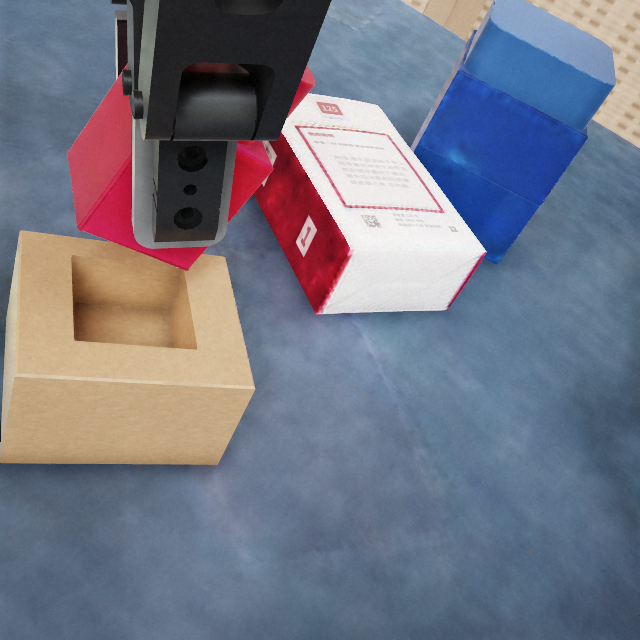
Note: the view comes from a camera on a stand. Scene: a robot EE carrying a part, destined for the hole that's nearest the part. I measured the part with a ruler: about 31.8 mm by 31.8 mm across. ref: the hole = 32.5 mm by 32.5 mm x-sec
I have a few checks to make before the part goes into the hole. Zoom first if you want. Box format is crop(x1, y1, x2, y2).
crop(0, 40, 340, 380)
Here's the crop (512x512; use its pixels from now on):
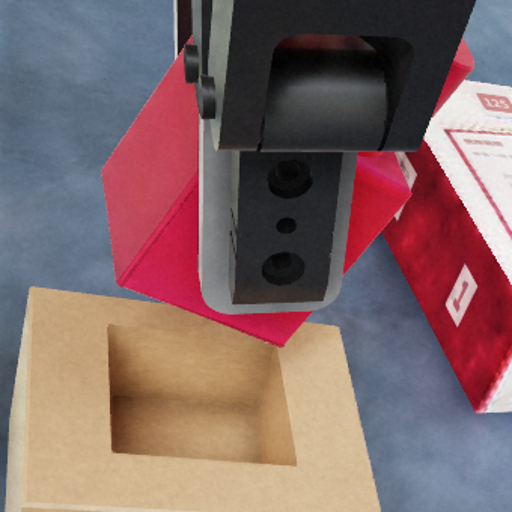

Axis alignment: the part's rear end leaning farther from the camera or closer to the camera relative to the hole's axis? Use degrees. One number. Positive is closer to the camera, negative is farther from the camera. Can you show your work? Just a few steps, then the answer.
If it were straight, the part would be seen about 53° from end-on
It's seen about 60° from end-on
Its rear end leans 60 - 53 = 7° farther from the camera, so its leading end points closer to the camera
=> -7

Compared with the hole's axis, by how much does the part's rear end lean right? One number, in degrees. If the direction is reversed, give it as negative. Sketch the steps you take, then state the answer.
Leading end at [191, 259]
10 mm back along its center line: [222, 218]
If it were straight, that would be at [204, 213]
The difference has a component of 19.2 px right
At about 6.09 px/mm, that's 19.2 / 6.09 = 3.2 mm
Its rear end leans asin(3.2 / 10) = 19° that way, so its leading end points left
=> 19

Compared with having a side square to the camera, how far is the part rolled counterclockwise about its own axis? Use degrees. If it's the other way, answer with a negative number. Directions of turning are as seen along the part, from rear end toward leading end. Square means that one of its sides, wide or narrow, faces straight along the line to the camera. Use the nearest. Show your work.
Across its leading end, its midline runs from [107, 224] to [267, 290]
Square to the camera, that would run from [114, 201] to [266, 314]
So it's rolled about 28° counterclockwise
=> 28

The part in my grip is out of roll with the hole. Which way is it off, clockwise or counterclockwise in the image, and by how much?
Counterclockwise, by 3°.

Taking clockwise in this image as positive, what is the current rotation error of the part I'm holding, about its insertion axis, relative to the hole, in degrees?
-3°

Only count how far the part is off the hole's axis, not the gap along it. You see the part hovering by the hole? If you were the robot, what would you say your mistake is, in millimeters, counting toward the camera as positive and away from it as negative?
-8.7 mm

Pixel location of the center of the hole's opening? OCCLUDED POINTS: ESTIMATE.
[200, 393]

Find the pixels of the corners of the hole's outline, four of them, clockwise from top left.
[107, 323], [276, 344], [297, 466], [111, 452]

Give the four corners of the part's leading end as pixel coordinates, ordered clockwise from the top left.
[100, 168], [253, 236], [283, 349], [116, 286]

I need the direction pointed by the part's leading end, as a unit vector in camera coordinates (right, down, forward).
[-0.64, 0.63, 0.44]

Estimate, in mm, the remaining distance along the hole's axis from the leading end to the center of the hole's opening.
22.6 mm

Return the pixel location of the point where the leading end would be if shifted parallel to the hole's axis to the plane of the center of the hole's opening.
[167, 352]

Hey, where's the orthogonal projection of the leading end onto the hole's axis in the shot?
[228, 302]
